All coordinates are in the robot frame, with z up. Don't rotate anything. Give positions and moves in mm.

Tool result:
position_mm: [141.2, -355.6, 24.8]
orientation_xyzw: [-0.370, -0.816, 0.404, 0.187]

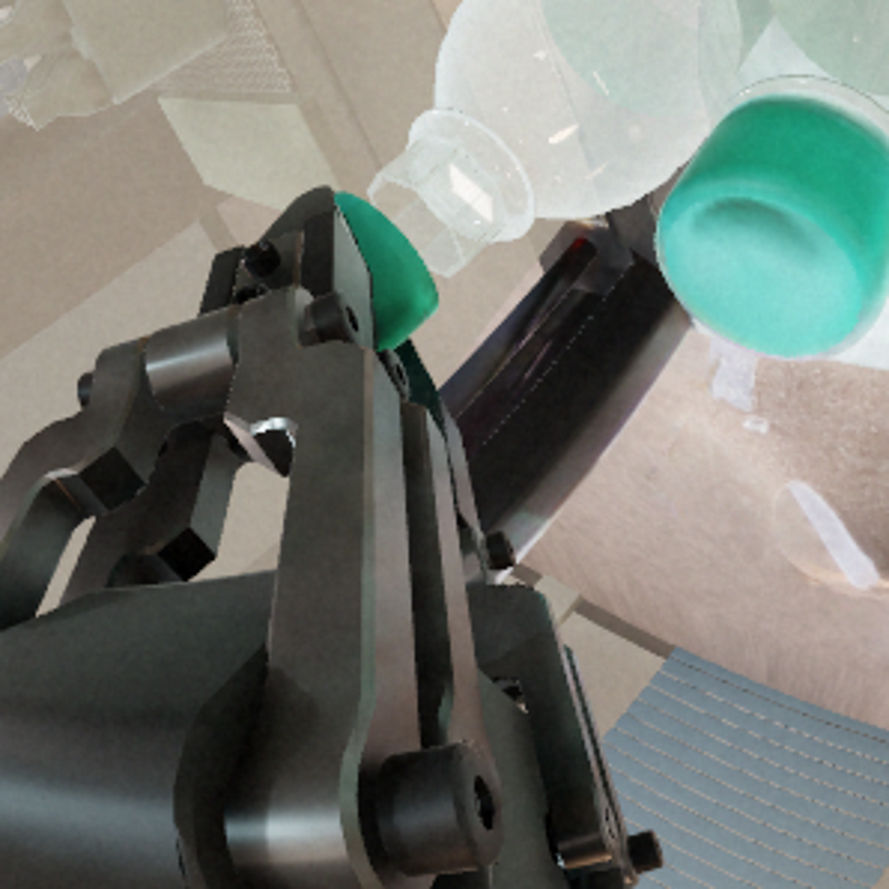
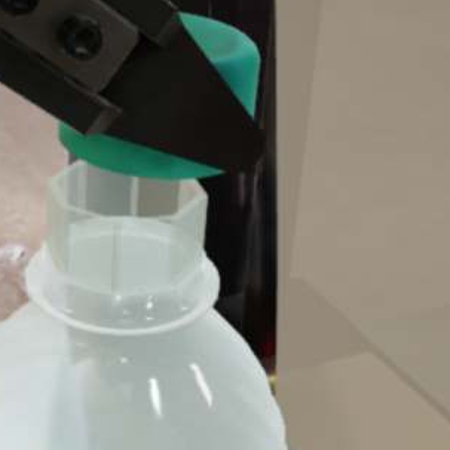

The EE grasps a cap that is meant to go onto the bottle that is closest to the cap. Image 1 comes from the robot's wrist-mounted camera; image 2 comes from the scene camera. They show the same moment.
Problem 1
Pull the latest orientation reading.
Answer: [-0.370, -0.816, 0.404, 0.187]

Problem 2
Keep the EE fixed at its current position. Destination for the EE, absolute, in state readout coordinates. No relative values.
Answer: [141.2, -355.6, 24.8]
